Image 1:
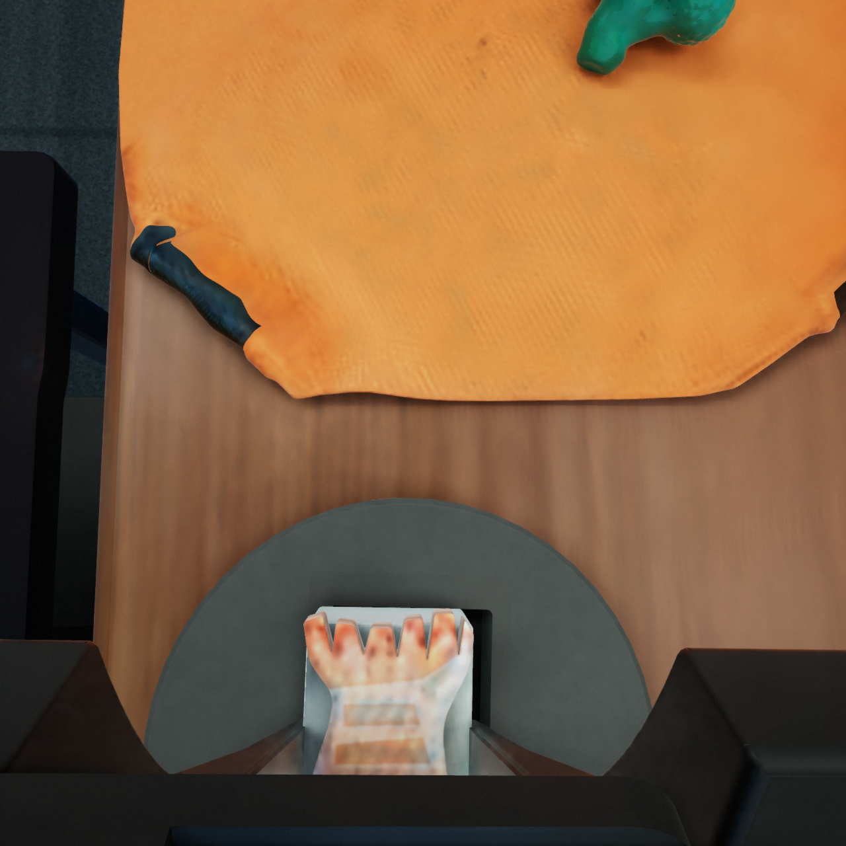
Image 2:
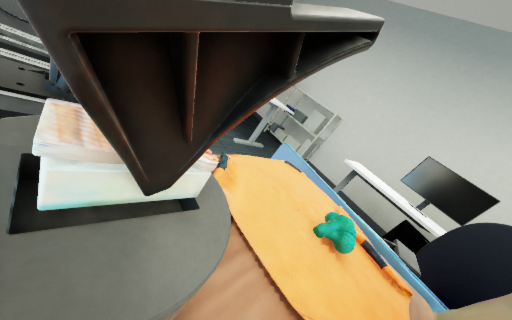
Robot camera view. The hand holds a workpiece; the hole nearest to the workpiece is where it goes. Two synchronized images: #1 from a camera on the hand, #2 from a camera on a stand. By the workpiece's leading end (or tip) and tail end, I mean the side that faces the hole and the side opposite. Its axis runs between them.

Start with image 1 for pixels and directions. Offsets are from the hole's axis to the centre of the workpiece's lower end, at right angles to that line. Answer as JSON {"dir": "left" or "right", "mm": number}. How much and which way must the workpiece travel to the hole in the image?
{"dir": "right", "mm": 4.5}

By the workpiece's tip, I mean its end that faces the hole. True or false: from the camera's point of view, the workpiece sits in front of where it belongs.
True

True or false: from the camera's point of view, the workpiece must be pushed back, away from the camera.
True
